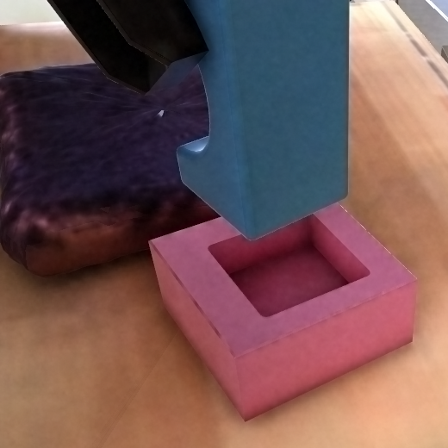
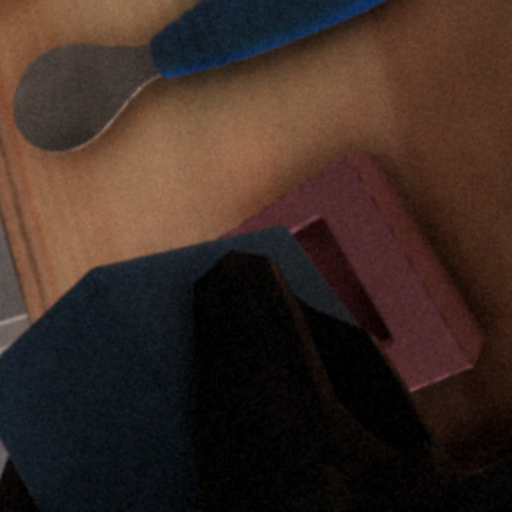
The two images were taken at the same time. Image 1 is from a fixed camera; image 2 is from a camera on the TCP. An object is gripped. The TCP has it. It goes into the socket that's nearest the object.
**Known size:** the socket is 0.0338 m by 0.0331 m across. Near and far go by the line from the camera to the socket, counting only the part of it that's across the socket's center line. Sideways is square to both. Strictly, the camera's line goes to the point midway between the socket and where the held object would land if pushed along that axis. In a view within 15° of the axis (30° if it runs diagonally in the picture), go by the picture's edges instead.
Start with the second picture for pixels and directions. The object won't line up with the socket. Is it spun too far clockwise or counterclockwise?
It's spun 7° too far counterclockwise.
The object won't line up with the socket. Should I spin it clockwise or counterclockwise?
Spin it 7° clockwise.
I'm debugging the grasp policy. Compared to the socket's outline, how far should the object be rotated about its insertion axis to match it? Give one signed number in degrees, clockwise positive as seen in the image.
7°
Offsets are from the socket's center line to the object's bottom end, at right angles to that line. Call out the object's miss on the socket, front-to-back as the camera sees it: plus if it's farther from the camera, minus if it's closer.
-4.7 mm
